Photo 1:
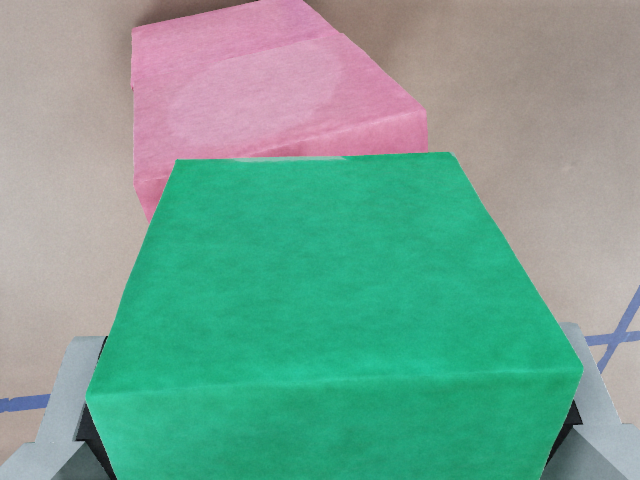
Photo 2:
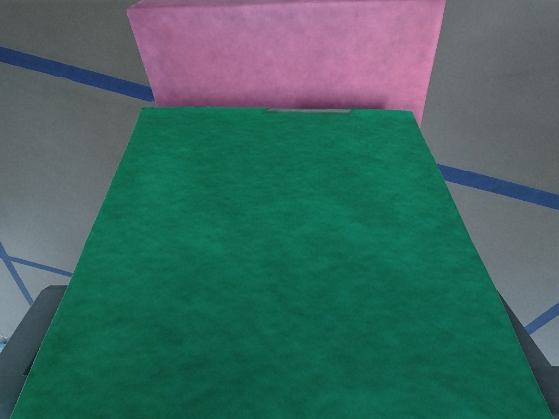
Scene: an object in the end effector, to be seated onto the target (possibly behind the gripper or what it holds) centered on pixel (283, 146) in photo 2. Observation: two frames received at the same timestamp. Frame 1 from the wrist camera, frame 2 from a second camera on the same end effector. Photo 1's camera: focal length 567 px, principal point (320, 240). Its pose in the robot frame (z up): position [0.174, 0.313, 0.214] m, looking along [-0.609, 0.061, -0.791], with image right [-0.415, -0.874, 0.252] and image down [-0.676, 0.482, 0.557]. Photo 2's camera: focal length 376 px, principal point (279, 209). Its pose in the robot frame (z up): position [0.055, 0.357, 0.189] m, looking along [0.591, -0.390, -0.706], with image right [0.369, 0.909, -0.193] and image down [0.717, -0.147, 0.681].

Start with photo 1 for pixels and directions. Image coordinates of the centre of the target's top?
(308, 266)
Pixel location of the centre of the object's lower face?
(317, 277)
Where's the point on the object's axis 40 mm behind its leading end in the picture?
(319, 462)
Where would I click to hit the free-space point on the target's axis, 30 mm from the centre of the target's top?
(348, 366)
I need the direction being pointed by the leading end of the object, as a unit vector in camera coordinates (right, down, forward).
[-0.01, -0.56, 0.83]
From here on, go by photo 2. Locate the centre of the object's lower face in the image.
(275, 213)
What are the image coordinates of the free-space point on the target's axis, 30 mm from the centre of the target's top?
(251, 245)
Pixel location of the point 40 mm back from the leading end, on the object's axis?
(287, 416)
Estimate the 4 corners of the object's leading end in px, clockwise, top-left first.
(138, 105), (417, 109), (359, 278), (183, 281)
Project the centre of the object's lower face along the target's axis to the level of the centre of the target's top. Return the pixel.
(287, 174)
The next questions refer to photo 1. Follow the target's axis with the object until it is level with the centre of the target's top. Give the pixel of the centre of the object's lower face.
(301, 237)
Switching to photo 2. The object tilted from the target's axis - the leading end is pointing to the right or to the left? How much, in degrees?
left, 14 degrees
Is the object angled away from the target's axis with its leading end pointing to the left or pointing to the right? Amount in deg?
left, 14 degrees
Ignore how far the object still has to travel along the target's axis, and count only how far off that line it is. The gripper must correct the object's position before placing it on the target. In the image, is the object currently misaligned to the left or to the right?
To the right
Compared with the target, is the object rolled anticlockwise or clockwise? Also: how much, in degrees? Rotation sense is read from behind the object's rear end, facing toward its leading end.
clockwise, 7 degrees
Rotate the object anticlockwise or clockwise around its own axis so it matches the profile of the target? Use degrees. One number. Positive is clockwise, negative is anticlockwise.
-7
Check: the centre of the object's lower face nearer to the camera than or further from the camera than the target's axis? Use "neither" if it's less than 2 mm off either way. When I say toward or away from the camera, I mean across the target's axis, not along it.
further
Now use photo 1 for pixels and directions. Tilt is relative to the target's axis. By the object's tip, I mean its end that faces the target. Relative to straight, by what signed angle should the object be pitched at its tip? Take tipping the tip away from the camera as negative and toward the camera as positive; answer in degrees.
+5°
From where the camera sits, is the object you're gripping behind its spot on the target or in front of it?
In front
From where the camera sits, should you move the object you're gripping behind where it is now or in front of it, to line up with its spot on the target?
Behind
